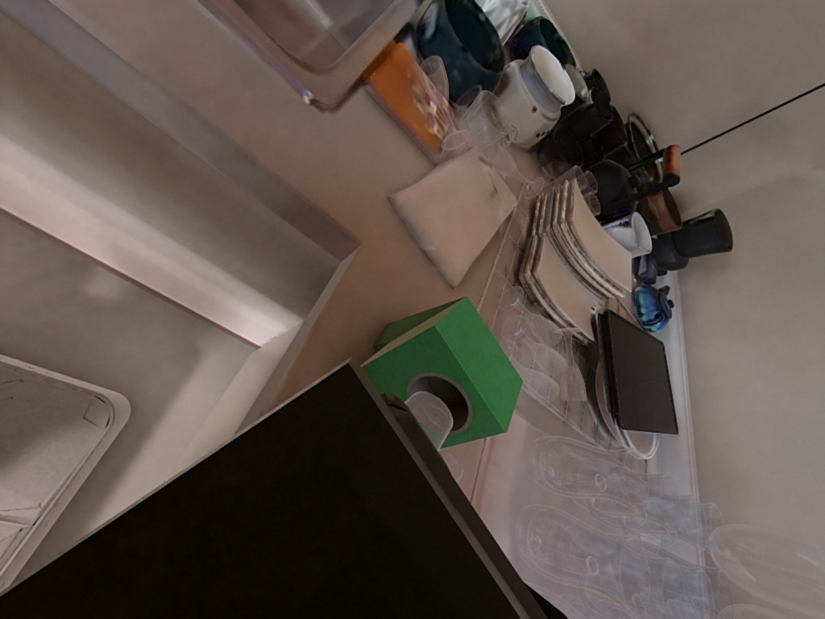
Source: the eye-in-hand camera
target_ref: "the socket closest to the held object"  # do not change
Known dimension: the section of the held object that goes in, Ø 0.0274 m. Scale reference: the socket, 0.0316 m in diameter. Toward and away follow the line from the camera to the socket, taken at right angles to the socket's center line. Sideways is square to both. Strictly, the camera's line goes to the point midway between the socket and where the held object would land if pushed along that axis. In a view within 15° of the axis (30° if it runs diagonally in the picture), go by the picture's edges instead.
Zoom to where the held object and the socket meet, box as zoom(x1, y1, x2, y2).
zoom(380, 360, 500, 480)
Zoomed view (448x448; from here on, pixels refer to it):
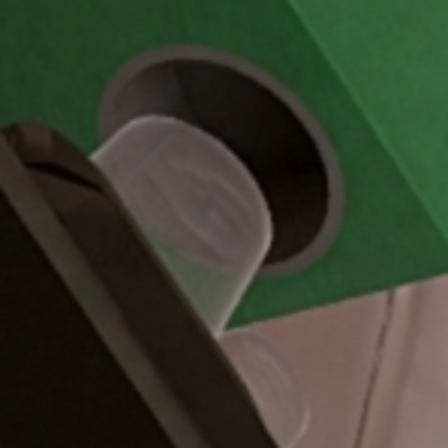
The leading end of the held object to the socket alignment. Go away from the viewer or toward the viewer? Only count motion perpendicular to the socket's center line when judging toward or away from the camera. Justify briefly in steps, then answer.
Leading end at (193, 189), socket at (214, 164)
Gap along the axis ≈ 2.2 mm
Pushed straight in, it lands at (199, 179)
Its miss has a component of 20.8 px away from the viewer
Scale that way ≈ 5.49 px/mm
Offset = 20.8 / 5.49 = 3.8 mm
=> toward
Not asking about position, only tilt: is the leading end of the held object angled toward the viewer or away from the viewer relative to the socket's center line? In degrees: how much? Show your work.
Leading end at (193, 189)
10 mm back along its center line: (152, 239)
If it were straight, that would be at (160, 236)
The difference has a component of 8.4 px away from the viewer
At about 5.52 px/mm, that's 8.4 / 5.52 = 1.5 mm
Its tail end leans asin(1.5 / 10) = 9° that way, so its leading end points toward the viewer
=> toward, 9°
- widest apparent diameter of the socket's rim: 244 px
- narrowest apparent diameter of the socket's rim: 175 px
